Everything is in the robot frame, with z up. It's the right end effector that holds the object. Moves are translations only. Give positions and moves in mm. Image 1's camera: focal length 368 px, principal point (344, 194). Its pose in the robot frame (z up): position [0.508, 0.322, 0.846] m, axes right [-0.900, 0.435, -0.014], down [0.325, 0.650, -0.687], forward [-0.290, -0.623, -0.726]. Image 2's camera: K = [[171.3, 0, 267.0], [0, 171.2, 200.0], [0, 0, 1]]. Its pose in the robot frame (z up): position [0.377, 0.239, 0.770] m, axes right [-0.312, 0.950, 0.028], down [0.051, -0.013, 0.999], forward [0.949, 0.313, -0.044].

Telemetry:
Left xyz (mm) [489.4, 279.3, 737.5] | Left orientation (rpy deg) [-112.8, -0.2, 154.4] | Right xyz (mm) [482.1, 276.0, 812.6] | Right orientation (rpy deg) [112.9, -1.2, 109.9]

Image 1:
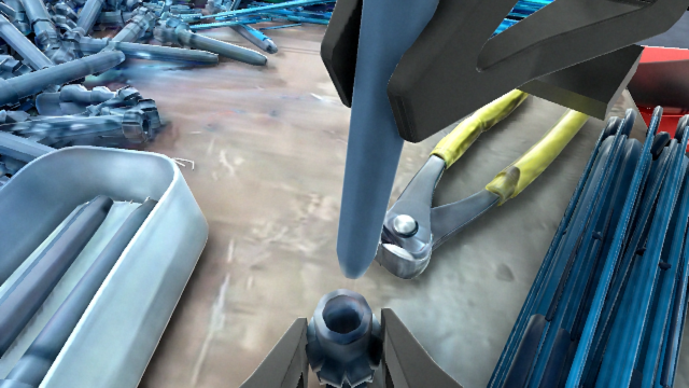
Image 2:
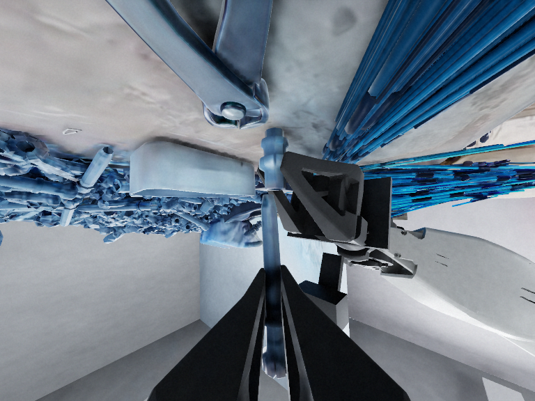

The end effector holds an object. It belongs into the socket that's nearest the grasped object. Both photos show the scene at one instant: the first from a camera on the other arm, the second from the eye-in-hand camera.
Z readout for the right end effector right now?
812.6
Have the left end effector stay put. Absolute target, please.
[489.4, 279.3, 737.5]
